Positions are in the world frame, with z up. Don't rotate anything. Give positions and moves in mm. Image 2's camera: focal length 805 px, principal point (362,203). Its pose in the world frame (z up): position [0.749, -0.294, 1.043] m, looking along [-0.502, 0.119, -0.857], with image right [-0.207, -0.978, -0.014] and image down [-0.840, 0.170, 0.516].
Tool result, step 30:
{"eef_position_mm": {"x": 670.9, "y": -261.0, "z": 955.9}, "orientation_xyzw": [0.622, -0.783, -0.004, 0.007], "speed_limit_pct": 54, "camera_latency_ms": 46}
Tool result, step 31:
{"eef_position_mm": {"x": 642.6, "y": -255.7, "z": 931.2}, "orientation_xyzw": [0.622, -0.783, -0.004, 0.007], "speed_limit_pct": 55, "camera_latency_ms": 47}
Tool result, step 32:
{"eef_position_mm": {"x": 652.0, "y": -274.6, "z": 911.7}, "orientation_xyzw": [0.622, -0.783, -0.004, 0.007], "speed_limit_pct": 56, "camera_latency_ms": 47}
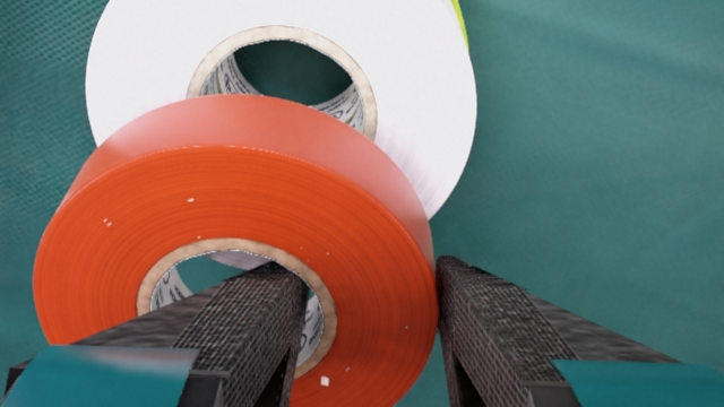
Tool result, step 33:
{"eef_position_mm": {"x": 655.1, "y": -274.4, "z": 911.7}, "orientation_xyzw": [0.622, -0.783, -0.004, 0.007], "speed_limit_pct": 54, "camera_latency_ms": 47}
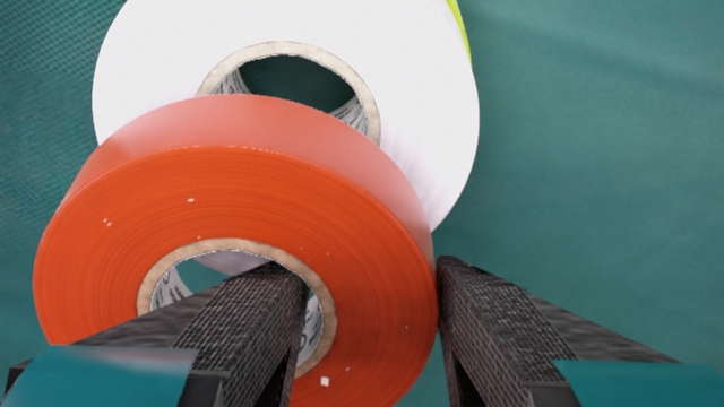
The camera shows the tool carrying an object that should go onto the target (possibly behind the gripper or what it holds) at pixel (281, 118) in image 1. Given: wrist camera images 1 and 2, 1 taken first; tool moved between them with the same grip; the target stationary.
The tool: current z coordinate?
911.7
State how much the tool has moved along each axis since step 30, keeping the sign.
{"x": -15.8, "y": -13.4, "z": -44.2}
